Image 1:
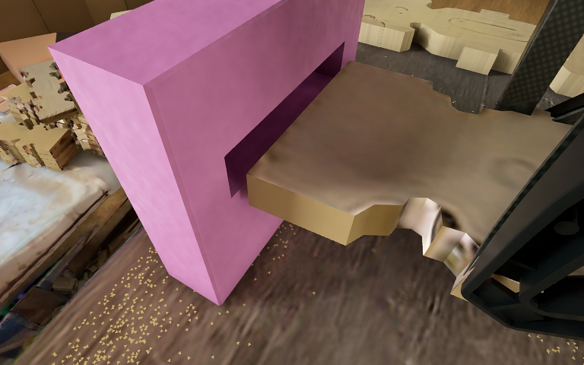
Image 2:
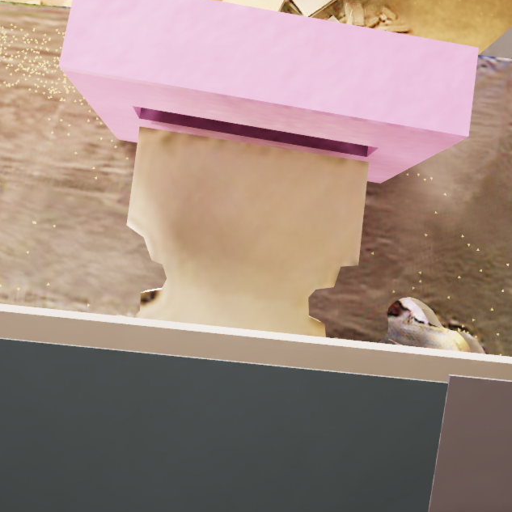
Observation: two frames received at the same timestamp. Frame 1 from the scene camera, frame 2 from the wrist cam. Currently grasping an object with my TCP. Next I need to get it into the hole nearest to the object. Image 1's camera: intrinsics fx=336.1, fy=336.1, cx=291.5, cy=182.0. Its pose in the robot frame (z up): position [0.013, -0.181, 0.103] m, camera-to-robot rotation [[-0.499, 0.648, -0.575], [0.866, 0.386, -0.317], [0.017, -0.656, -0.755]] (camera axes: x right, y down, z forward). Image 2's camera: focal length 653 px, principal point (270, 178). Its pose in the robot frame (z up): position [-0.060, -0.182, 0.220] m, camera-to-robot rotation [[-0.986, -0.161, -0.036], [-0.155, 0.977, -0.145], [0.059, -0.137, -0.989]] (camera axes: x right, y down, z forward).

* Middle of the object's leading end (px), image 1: (305, 122)
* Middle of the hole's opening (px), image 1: (296, 108)
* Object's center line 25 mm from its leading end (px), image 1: (383, 149)
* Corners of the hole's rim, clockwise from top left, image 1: (224, 156), (344, 40), (339, 79), (231, 198)
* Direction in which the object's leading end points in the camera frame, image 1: [-0.87, -0.37, 0.32]
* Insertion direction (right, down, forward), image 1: [-0.87, -0.39, 0.32]
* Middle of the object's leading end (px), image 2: (254, 147)
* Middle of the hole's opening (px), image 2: (255, 132)
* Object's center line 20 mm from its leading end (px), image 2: (244, 216)
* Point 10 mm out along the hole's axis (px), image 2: (249, 167)
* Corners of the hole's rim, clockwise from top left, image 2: (132, 105), (378, 147), (366, 157), (139, 118)
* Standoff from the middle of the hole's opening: 3 mm
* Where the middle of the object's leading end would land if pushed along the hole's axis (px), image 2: (256, 135)
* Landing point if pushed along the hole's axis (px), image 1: (296, 118)

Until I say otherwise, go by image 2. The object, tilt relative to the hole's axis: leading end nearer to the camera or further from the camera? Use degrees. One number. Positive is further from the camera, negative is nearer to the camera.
1

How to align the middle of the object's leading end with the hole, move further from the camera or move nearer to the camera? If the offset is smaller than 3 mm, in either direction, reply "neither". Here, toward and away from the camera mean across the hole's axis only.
Nearer

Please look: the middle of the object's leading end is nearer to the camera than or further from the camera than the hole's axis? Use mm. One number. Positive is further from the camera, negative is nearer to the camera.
4

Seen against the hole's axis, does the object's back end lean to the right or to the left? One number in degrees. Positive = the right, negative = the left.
1

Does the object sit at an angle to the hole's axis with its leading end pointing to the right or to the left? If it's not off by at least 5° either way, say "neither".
neither

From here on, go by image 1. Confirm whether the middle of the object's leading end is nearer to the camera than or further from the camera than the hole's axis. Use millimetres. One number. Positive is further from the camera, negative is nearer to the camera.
3
